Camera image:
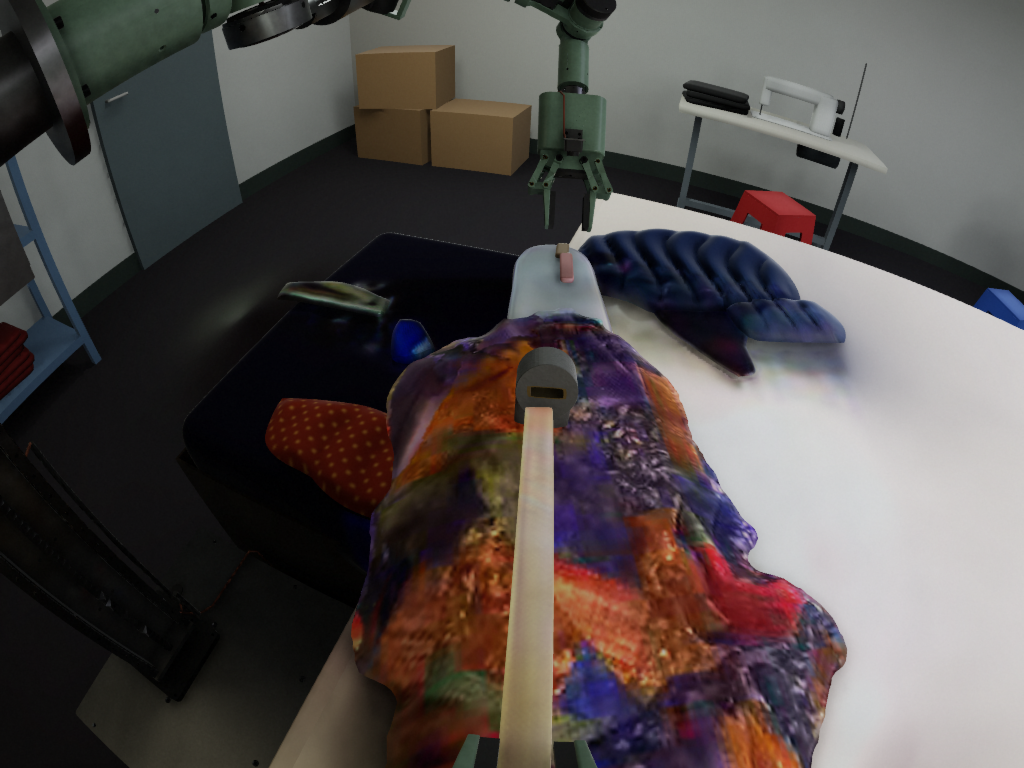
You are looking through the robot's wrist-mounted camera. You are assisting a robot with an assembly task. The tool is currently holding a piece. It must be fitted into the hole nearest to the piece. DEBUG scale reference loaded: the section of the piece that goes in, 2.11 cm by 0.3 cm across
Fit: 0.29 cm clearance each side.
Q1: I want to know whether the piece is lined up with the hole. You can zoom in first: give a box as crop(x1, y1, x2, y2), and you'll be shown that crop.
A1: crop(500, 370, 600, 470)
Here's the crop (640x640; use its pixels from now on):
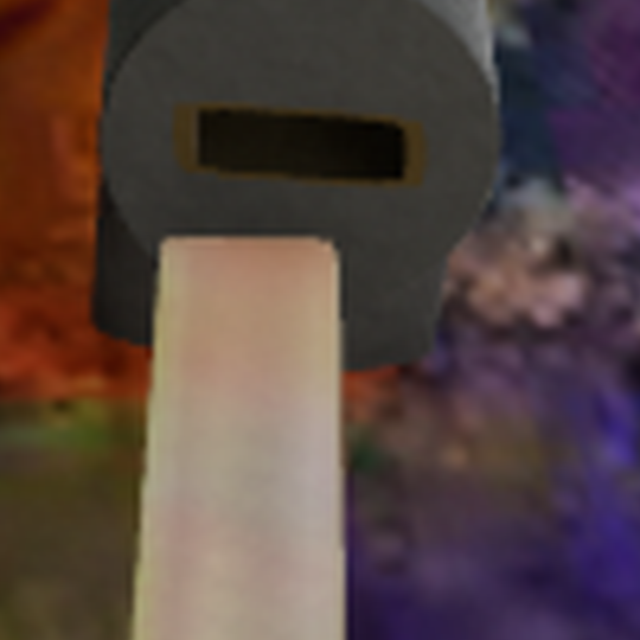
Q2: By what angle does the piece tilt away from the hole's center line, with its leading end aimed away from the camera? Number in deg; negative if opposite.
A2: -0.8
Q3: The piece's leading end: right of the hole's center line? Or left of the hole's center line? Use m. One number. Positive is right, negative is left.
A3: -0.006
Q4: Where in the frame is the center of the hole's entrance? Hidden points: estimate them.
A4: (299, 145)
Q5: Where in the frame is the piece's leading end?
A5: (250, 244)
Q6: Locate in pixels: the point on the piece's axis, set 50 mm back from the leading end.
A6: (242, 495)
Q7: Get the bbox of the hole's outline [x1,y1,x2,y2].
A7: [192, 109, 406, 181]
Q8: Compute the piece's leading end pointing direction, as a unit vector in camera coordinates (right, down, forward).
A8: [0.06, -0.49, 0.87]
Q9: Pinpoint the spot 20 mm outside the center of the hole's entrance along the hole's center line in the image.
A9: (301, 229)
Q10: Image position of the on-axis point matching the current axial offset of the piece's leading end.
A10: (301, 233)
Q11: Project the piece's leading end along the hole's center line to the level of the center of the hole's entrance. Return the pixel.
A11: (251, 155)
